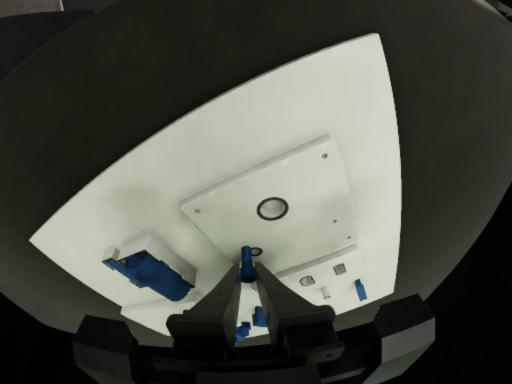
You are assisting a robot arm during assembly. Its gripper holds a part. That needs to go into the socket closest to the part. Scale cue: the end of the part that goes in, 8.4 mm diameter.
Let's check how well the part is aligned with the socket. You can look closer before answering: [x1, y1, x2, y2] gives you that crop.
[190, 200, 290, 300]
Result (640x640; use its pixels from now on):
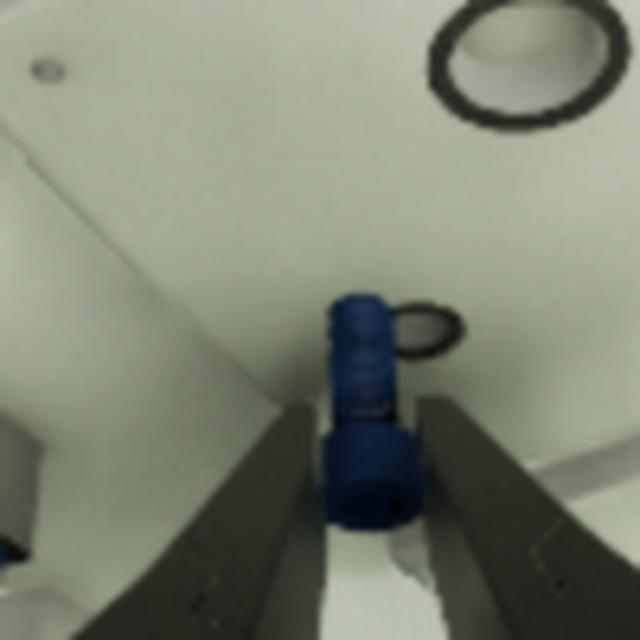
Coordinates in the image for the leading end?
[360, 312]
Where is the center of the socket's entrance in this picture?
[415, 333]
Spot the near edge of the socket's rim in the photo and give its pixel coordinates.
[414, 312]
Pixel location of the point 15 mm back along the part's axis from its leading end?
[366, 409]
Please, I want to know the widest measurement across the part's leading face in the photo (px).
66
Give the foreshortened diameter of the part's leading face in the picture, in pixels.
40
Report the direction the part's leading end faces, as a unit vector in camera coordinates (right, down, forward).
[-0.08, -0.61, 0.79]
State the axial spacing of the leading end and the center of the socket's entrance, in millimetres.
0.7
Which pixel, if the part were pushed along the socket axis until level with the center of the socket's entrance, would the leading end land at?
[360, 308]
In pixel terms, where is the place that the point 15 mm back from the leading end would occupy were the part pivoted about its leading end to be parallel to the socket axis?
[367, 410]
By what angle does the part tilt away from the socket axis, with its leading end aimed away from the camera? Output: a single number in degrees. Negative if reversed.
+0.9
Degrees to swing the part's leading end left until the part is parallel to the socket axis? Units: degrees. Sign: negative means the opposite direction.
0.0
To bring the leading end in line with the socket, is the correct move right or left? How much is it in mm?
6.8 mm right
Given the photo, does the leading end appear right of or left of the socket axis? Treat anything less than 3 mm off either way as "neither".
left
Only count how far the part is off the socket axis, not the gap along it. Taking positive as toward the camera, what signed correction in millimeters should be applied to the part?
-6.3 mm
